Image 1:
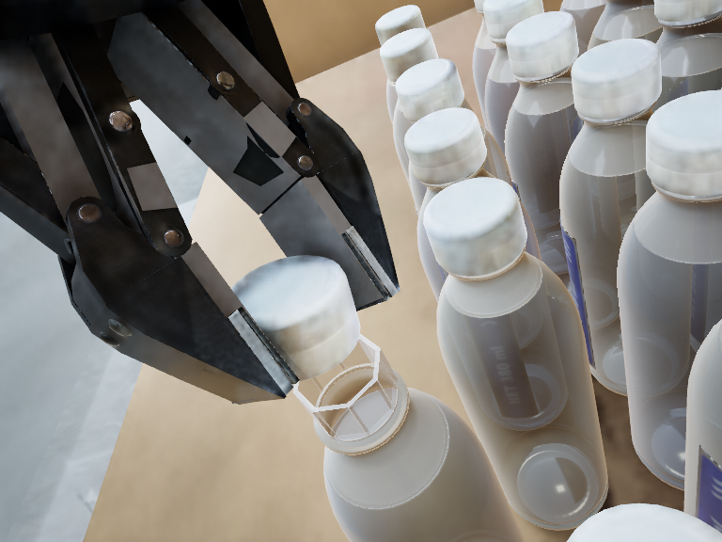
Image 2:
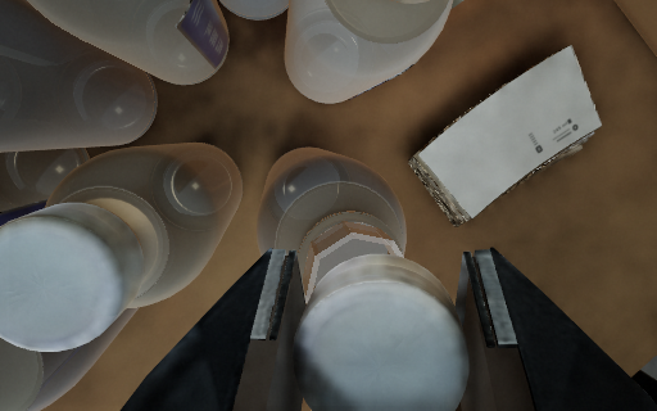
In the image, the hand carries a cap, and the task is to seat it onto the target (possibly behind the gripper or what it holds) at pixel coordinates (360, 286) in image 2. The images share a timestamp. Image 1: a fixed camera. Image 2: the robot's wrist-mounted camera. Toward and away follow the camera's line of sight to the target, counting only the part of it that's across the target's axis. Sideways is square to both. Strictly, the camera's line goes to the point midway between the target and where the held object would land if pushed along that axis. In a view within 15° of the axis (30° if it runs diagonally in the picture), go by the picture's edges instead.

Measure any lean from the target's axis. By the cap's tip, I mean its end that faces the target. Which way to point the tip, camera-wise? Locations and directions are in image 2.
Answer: Toward the camera.
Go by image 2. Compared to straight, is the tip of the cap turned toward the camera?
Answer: No
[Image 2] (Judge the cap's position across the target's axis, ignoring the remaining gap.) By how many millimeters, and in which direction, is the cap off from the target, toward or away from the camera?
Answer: 4.7 mm away from the camera
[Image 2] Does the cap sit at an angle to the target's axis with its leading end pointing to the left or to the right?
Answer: Right
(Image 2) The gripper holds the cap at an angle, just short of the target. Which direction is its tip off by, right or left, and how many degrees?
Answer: Right, 12 degrees
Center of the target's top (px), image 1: [336, 370]
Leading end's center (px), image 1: [301, 341]
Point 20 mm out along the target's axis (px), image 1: [305, 323]
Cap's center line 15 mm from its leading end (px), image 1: [285, 294]
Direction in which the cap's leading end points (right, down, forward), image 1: [0.21, 0.84, 0.50]
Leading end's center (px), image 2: [379, 326]
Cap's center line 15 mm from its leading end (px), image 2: [379, 359]
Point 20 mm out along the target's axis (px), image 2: [379, 320]
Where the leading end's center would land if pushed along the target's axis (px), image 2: [367, 303]
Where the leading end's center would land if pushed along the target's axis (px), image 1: [321, 369]
